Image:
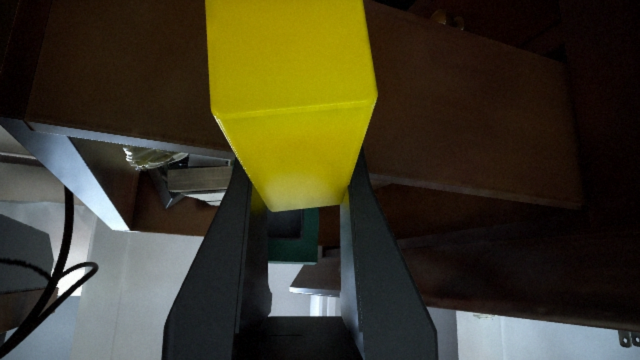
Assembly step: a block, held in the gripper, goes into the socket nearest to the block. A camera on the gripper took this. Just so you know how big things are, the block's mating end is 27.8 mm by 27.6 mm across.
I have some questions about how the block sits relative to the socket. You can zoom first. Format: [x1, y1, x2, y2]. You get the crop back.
[160, 0, 520, 360]
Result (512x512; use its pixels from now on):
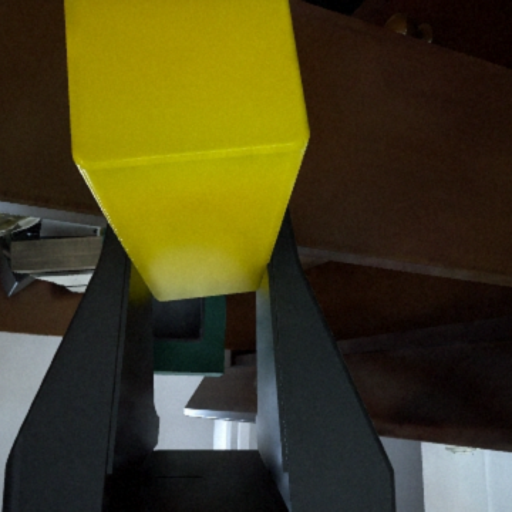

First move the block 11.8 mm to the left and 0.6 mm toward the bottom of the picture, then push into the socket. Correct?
No. Tilt the block's back end 3.3° to the right, pivoting on its leading end. Roll it 8.3° clockwise, as seen from its back end. Then make that move, and push it straight in.

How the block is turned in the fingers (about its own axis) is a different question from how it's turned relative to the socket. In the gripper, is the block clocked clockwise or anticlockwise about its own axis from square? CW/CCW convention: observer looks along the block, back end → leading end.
anticlockwise
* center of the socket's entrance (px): (166, 301)
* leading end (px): (202, 244)
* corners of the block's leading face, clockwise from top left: (144, 200), (248, 189), (262, 290), (154, 303)
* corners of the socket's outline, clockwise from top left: (132, 265), (203, 268), (200, 339), (127, 336)
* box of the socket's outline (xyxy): [127, 265, 203, 339]
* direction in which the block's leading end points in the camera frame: [-0.02, 0.25, 0.97]

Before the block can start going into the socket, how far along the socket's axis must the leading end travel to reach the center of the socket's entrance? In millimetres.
Unclear when looking along the axis: about 83 to 107 mm. A look from the side would help.
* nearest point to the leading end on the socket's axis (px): (156, 245)
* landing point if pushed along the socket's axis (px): (195, 300)
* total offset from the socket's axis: 11.9 mm
